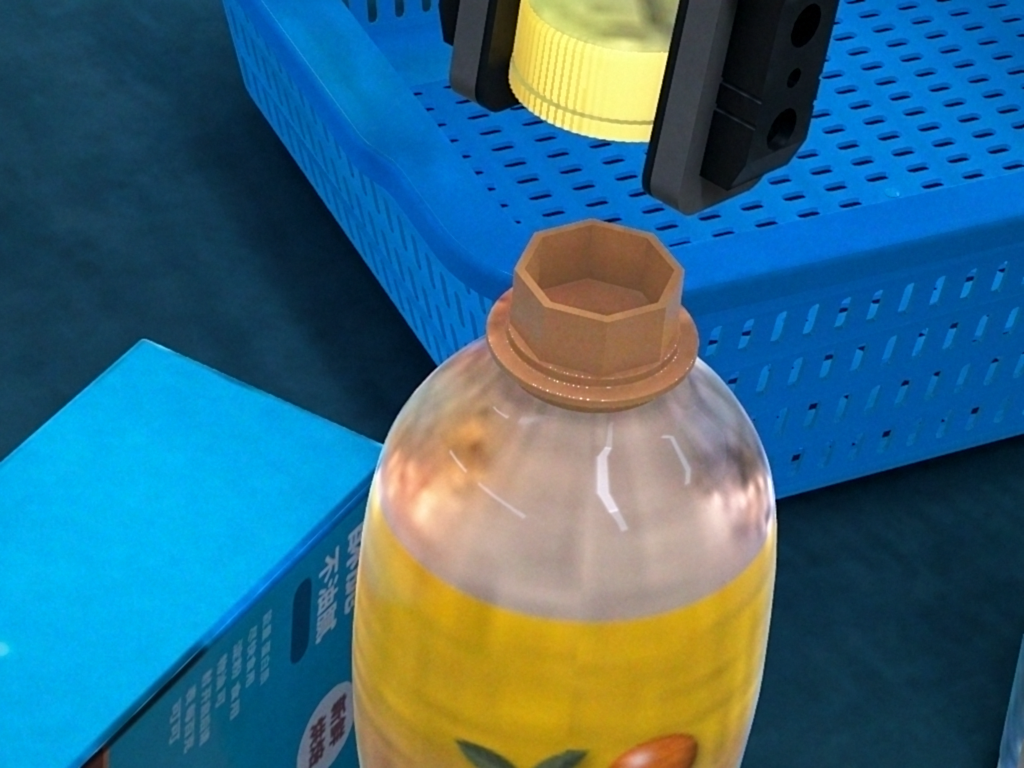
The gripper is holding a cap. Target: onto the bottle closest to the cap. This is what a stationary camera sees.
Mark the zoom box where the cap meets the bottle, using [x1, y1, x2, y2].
[430, 0, 870, 440]
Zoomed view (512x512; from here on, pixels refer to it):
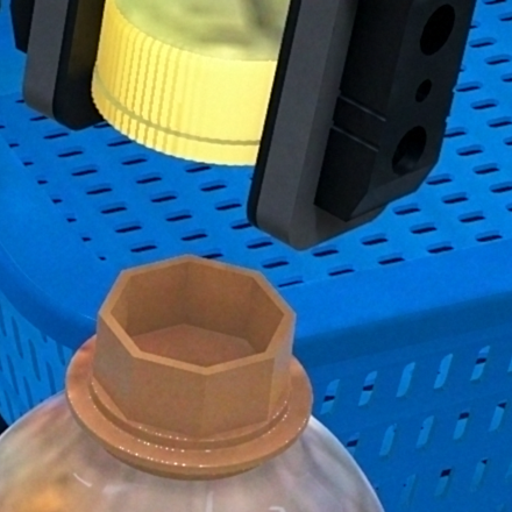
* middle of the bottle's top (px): [197, 312]
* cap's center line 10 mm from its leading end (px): [225, 30]
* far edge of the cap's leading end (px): [220, 44]
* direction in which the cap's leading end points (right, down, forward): [-0.10, 0.83, 0.55]
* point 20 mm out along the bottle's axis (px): [209, 183]
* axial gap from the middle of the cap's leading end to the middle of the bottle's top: 32 mm
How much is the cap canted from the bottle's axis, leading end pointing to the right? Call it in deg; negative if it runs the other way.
-2
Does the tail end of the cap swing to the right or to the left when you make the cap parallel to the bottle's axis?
left
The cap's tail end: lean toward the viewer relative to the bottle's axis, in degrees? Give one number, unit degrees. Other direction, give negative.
-5
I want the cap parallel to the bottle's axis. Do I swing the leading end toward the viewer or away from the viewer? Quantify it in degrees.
away, 5 degrees
